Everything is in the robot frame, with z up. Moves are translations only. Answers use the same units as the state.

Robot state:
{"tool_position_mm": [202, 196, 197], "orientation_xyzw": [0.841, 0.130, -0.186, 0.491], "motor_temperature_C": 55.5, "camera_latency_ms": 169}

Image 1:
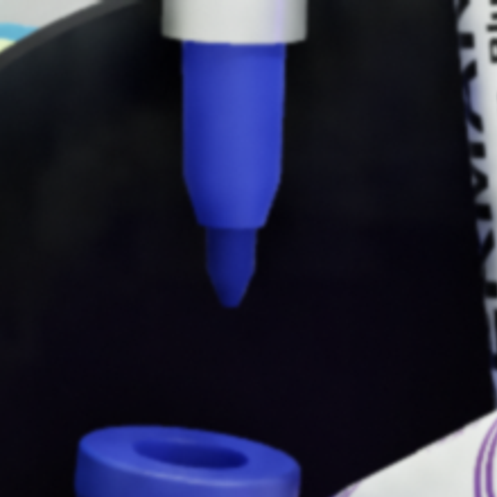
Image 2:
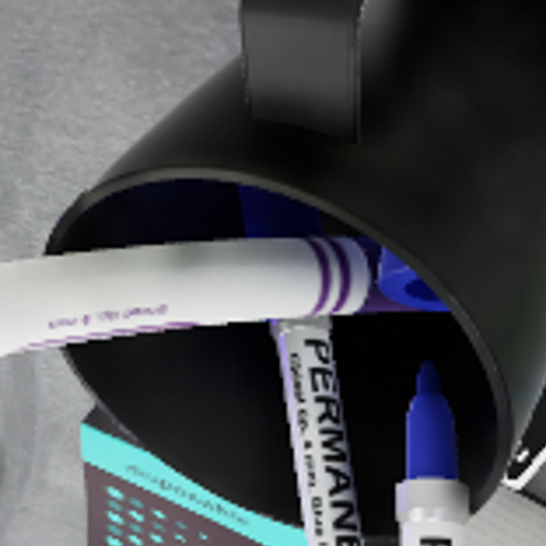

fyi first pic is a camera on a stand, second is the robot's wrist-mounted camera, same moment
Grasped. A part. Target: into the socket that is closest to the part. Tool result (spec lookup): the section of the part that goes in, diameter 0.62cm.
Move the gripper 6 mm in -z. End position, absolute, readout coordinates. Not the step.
[202, 196, 191]
